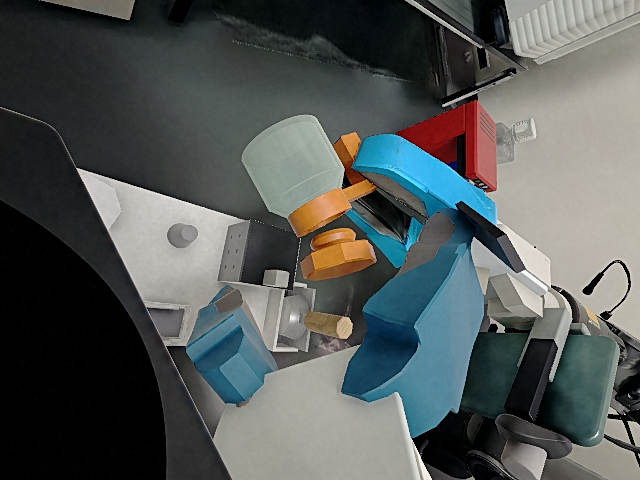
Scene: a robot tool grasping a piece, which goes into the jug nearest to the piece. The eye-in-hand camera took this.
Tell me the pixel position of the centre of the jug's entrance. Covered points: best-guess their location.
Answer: [324, 222]
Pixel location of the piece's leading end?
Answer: [331, 236]
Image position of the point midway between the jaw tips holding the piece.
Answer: [338, 264]
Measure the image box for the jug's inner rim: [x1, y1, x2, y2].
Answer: [303, 210, 346, 234]
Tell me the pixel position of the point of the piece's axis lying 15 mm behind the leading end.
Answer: [337, 258]
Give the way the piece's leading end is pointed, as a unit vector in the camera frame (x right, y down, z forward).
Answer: [-0.24, -0.93, 0.28]
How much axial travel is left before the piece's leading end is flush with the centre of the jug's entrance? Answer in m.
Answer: 0.0101 m
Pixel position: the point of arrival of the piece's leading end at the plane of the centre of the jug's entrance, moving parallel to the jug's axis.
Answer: [324, 223]
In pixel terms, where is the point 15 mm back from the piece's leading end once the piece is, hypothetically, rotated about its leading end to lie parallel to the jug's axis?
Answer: [343, 256]
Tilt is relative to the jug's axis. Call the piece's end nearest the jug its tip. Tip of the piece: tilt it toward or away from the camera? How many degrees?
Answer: Toward, 16.0°
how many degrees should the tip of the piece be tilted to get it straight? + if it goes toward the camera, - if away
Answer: +16.0°
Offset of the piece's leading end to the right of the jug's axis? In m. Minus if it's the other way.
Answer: -0.0002
